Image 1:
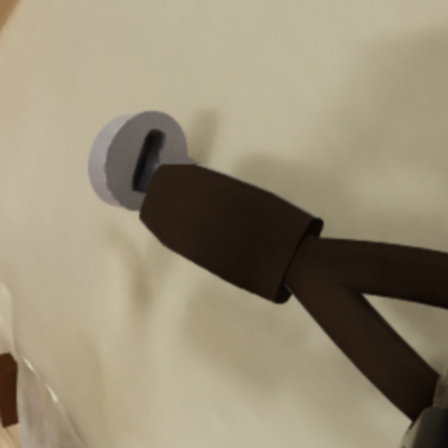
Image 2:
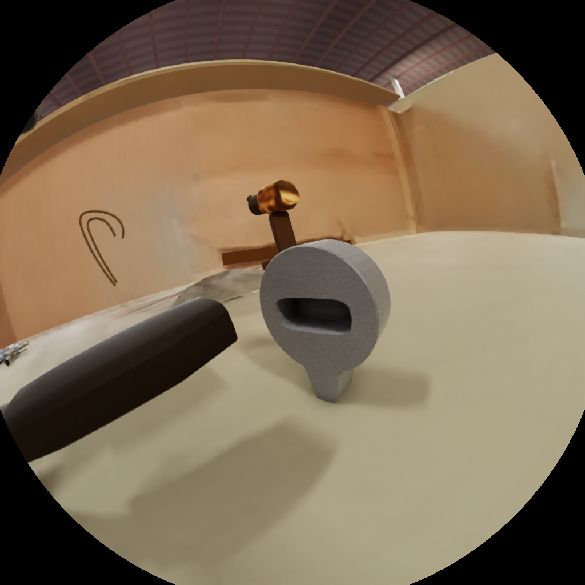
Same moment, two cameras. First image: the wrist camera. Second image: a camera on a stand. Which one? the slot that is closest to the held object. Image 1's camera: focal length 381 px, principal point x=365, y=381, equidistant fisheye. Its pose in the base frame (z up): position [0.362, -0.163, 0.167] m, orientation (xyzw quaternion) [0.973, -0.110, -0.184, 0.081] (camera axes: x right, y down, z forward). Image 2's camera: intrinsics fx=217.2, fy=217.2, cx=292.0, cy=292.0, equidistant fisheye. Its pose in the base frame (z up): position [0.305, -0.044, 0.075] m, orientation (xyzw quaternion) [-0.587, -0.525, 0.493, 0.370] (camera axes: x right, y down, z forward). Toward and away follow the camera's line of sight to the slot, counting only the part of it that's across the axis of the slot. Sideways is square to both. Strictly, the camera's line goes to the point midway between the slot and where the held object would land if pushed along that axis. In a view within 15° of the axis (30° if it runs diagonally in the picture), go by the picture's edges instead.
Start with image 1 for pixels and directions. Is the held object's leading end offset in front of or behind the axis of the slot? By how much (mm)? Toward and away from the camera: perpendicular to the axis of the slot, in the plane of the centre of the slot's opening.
In front, 12.0 mm
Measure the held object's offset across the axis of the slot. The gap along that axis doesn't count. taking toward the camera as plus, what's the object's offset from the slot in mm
+12.0 mm
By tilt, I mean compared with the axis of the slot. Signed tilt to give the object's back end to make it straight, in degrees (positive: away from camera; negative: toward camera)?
-4°
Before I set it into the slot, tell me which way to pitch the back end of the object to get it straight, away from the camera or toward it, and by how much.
Toward the camera by 4°
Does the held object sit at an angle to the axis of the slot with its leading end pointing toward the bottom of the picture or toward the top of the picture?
Up
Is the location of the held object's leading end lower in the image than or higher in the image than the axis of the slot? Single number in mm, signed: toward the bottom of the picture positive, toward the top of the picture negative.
15.7
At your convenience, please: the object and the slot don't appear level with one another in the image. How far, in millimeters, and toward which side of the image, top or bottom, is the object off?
Toward the bottom, 15.7 mm
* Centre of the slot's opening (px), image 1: x=148, y=161
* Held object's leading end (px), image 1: x=156, y=194
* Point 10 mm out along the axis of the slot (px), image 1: x=159, y=162
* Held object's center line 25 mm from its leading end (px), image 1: x=192, y=208
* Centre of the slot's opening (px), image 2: x=309, y=316
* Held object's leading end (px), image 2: x=214, y=316
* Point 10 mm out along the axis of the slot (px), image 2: x=294, y=327
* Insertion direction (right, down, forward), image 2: [0.59, -0.31, 0.75]
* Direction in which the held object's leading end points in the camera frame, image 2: [0.66, -0.38, 0.65]
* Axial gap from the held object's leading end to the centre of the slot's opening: 29.5 mm
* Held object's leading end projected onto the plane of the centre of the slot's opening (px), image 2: x=272, y=290
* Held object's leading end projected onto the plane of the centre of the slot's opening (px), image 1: x=124, y=189
